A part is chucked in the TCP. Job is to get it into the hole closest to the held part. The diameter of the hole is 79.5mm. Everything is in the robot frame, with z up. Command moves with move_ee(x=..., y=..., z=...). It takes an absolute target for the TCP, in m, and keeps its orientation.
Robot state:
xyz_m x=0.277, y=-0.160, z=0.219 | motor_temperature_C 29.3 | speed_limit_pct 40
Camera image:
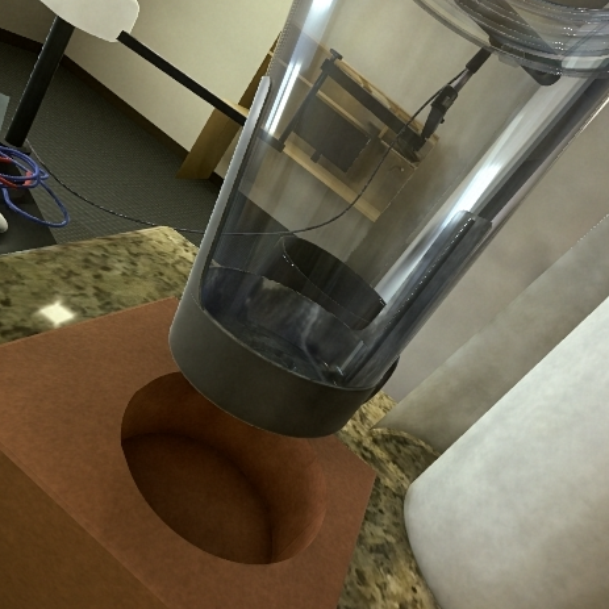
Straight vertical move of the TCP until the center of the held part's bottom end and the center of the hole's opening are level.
move_ee(x=0.277, y=-0.160, z=0.192)
